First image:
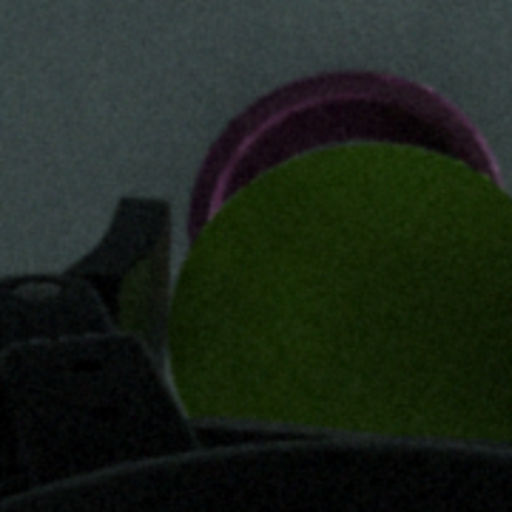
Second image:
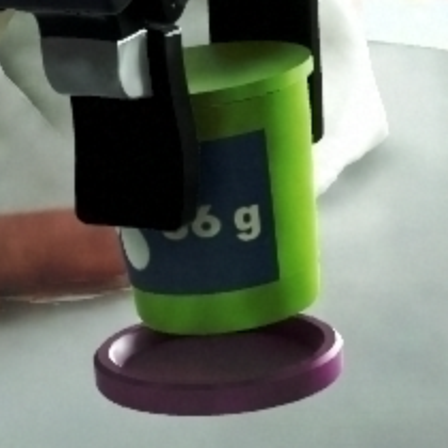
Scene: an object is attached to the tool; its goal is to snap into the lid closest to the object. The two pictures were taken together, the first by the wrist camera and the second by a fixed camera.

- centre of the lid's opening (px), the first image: (347, 223)
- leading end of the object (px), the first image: (352, 254)
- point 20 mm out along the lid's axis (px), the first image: (349, 259)
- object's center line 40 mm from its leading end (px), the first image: (352, 325)
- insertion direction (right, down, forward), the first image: [0.02, -0.17, 0.99]
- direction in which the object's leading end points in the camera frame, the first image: [0.04, -0.10, 0.99]
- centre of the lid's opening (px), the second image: (217, 344)
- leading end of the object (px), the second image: (229, 305)
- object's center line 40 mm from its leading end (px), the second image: (200, 103)
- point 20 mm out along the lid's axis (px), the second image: (210, 244)
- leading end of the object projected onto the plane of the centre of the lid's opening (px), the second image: (232, 343)
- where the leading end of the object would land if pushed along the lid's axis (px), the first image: (351, 240)
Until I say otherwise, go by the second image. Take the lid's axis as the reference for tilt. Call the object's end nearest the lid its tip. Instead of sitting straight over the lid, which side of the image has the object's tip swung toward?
Right
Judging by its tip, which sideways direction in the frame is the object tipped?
Right
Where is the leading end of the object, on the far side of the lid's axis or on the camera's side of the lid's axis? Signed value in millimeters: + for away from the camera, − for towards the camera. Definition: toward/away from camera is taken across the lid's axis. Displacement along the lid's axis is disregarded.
-0.5
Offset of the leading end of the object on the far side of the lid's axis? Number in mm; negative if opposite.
-0.5
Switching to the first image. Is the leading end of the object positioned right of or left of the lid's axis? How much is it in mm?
right, 0.6 mm
